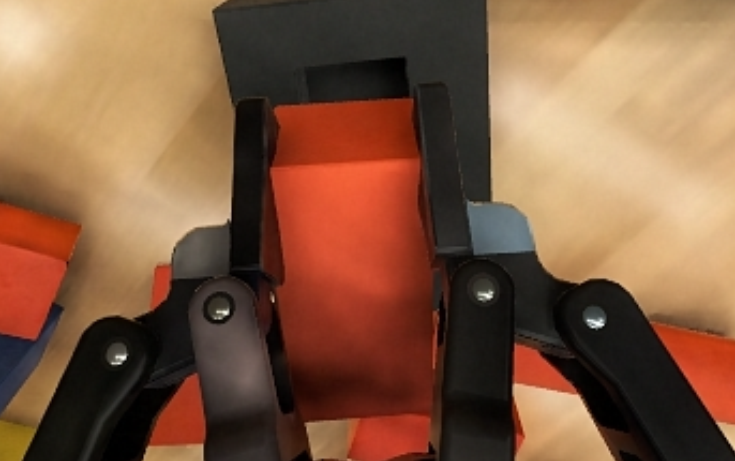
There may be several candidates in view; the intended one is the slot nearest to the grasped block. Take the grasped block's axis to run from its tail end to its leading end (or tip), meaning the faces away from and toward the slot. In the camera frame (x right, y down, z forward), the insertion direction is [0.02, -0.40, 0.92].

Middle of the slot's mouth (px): (362, 166)
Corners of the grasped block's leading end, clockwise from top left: (274, 105), (412, 96), (415, 316), (301, 324)
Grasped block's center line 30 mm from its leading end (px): (355, 285)
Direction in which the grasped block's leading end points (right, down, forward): [-0.05, -0.43, 0.90]
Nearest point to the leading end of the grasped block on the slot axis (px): (360, 221)
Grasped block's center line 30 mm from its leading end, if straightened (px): (347, 282)
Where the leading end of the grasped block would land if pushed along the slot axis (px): (355, 165)

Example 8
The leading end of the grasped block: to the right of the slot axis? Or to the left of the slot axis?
Left

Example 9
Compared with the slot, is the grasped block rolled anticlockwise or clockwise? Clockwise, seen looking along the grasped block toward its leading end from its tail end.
Clockwise

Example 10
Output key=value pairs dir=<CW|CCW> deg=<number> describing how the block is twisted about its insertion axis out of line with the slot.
dir=CW deg=4

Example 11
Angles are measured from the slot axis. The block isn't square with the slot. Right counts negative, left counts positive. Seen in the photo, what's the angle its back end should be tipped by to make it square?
4°

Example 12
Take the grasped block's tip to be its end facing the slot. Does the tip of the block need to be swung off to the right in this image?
Yes.
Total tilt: 4°
